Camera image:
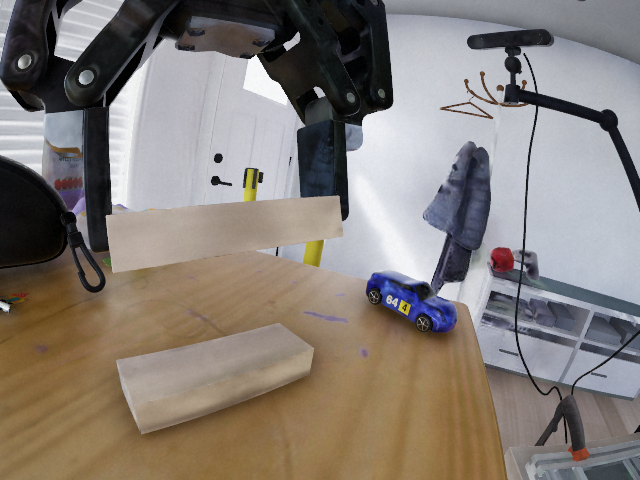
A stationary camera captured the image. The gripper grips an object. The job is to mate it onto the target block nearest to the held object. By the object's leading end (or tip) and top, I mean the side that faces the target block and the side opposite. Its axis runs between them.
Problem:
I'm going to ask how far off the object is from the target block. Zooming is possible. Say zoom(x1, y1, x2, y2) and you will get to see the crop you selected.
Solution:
zoom(70, 130, 420, 480)
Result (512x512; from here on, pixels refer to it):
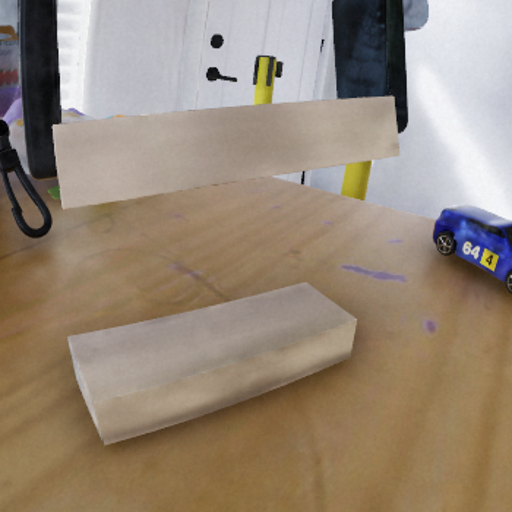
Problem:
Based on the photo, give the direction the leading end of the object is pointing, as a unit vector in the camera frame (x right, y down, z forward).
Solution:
[0.10, 0.99, 0.08]
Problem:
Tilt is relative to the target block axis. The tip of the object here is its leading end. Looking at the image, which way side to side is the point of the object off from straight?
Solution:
Right
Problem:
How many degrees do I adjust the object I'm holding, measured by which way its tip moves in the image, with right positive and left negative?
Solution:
-12°
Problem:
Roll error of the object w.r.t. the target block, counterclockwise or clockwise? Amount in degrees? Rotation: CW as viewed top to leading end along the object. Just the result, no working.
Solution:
Clockwise, 7 deg
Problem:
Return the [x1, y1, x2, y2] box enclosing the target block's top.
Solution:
[65, 280, 359, 403]
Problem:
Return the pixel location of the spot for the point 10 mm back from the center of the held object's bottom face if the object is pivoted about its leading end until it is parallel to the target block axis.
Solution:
(238, 132)
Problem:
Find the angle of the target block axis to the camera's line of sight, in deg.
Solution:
53 deg
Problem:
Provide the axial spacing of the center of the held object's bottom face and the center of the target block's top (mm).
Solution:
42 mm
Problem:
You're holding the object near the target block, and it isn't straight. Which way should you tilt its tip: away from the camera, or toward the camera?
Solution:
away
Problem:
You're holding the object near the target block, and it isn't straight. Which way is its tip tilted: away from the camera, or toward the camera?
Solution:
toward
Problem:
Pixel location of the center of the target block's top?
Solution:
(219, 332)
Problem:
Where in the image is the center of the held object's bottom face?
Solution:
(234, 176)
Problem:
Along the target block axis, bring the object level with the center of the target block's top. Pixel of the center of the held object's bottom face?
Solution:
(226, 333)
